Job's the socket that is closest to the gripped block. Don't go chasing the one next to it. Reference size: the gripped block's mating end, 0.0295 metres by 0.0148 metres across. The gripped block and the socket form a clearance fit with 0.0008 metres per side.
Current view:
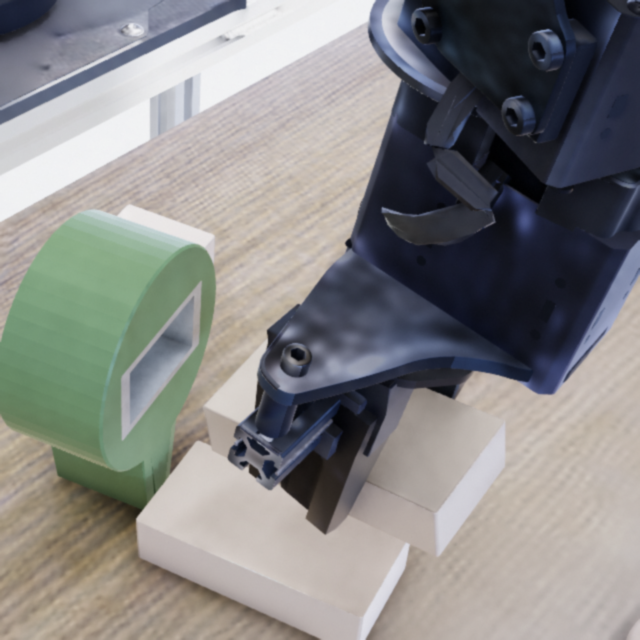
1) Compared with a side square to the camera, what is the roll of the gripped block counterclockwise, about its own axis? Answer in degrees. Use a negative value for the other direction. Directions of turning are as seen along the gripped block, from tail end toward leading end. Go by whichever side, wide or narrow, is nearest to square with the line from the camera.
-36
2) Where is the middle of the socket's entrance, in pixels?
[162, 359]
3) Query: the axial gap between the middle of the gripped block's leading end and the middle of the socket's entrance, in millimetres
21
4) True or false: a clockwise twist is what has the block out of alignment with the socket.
False
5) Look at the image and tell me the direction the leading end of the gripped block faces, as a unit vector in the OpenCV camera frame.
[-0.83, -0.33, 0.46]
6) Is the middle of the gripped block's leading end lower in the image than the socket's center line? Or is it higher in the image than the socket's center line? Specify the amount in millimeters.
0 mm
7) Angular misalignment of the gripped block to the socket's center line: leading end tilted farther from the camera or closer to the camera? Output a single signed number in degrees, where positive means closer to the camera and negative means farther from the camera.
-12
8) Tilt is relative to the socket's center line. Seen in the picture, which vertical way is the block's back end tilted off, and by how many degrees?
Down, 3°
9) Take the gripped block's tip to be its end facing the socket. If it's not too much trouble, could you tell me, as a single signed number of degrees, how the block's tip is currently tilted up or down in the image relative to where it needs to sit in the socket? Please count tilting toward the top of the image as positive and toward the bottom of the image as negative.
+3°
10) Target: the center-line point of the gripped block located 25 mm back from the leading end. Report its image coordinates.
[334, 427]
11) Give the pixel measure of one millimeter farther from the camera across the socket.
1.5
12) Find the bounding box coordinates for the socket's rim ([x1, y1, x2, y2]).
[129, 295, 194, 425]
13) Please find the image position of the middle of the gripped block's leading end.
[244, 387]
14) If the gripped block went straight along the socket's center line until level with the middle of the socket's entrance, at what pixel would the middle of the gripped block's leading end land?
[163, 357]
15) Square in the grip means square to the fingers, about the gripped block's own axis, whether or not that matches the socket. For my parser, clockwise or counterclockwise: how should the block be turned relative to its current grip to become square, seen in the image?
clockwise
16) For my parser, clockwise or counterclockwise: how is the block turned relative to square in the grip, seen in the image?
counterclockwise
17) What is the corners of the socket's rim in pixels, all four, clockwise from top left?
[194, 295], [192, 346], [129, 425], [129, 373]
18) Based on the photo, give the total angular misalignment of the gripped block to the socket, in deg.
13
